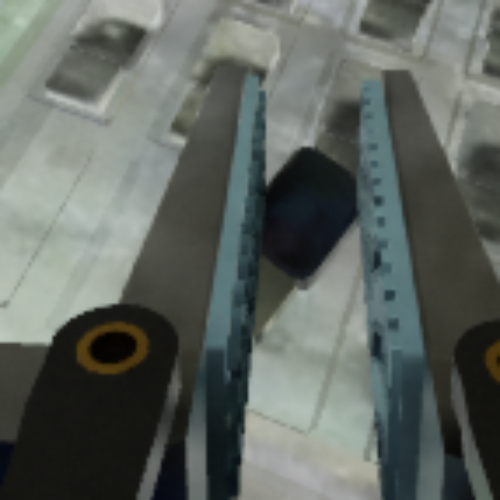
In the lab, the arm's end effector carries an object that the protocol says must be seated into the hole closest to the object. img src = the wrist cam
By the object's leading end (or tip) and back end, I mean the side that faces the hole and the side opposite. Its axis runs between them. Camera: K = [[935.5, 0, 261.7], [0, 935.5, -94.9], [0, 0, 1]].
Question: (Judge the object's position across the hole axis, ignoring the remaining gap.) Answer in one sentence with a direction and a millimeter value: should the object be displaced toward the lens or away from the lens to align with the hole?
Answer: It should be displaced 4 mm toward the lens.
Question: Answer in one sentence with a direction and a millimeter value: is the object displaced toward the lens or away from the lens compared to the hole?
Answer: It is displaced 4 mm away from the lens.
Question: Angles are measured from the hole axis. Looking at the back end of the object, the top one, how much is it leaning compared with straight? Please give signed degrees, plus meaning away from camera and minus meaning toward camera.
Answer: -7°
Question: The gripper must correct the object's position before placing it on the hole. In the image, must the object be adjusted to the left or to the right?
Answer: To the right
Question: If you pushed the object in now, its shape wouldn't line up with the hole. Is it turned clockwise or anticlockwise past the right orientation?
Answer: It's turned clockwise past it.
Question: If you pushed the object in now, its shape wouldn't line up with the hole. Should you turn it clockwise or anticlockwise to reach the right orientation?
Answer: Turn it anticlockwise.
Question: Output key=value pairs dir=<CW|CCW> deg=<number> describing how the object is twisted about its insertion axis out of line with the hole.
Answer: dir=CW deg=19
